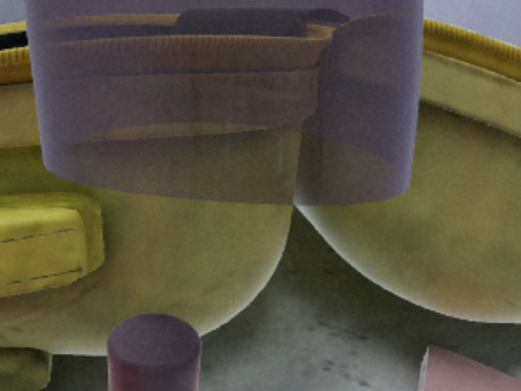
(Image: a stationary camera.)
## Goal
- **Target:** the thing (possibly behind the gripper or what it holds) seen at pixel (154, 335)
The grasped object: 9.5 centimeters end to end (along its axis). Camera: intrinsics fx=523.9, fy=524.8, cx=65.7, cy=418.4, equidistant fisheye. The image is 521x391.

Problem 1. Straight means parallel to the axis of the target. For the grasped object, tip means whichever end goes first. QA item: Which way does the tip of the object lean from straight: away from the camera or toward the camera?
The tip leans 3.8° toward the camera.
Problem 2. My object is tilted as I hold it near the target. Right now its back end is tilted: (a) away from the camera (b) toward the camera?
a
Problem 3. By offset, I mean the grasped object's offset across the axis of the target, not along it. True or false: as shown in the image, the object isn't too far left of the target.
True
